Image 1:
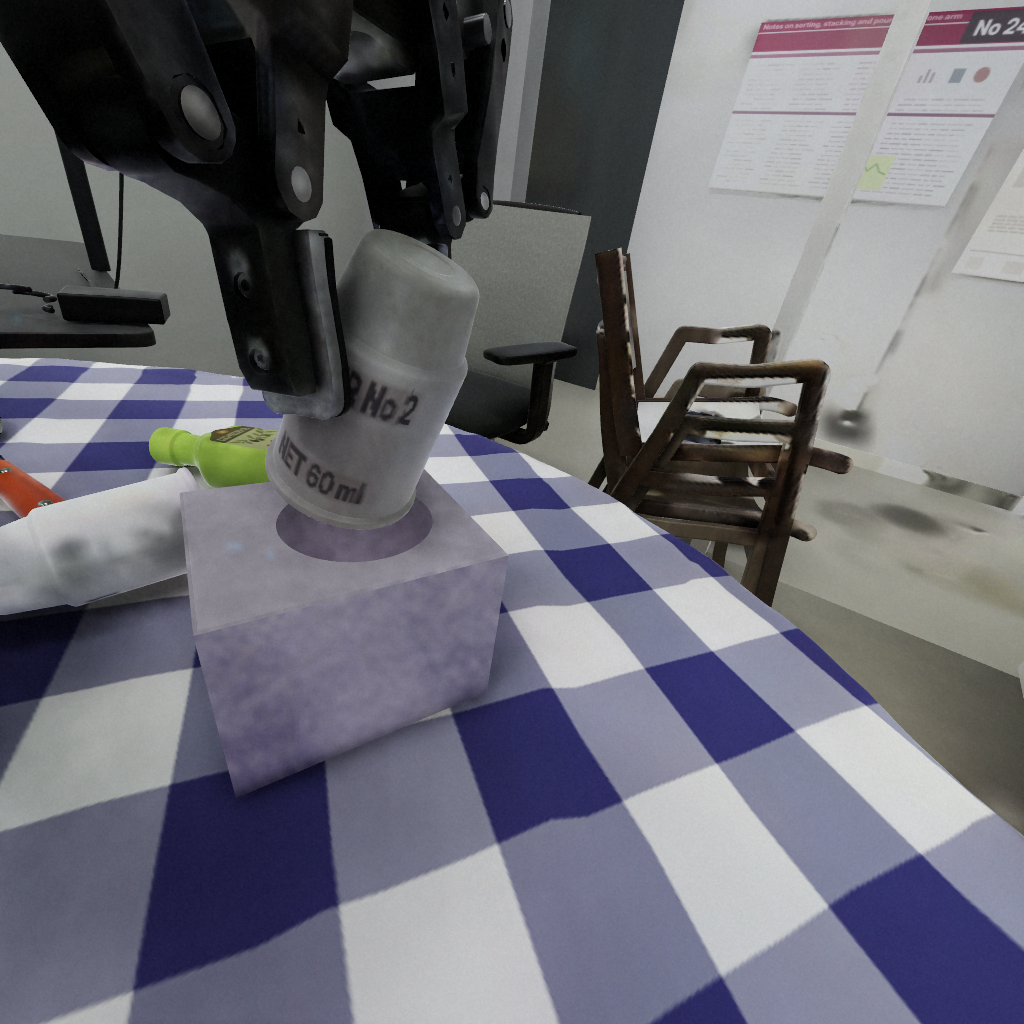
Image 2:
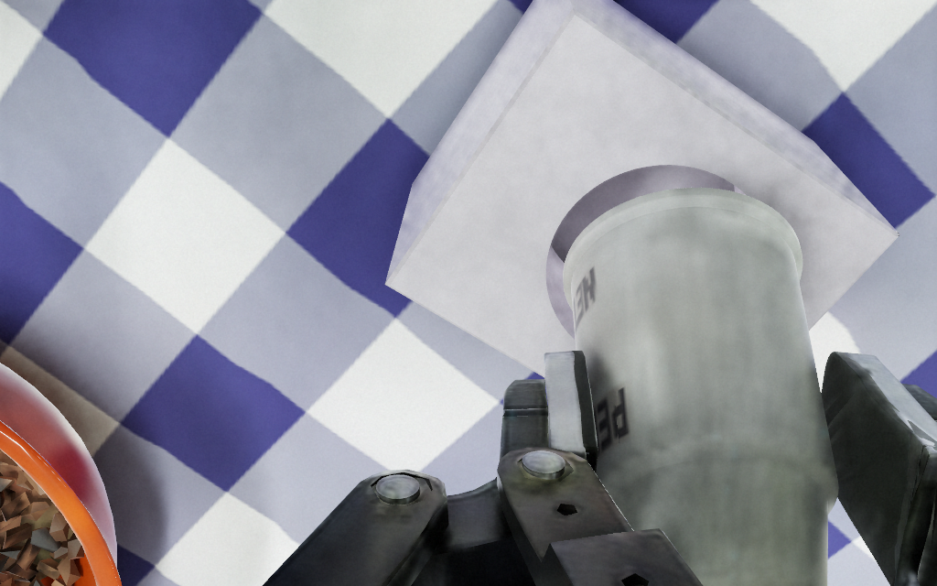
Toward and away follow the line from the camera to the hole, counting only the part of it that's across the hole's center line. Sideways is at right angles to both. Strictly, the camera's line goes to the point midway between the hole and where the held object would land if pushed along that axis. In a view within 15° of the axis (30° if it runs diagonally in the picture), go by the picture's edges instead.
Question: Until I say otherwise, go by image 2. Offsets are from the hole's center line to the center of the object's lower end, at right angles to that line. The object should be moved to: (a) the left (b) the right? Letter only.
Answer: a
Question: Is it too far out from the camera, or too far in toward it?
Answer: Too far in toward the camera, 5 mm.
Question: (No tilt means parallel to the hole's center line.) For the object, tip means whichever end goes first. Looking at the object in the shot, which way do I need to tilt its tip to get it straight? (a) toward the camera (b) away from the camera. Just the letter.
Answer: b
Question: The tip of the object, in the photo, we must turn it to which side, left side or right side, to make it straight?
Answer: left
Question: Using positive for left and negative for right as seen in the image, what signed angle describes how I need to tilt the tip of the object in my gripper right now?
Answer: 9°
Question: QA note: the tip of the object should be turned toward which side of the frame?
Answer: Left
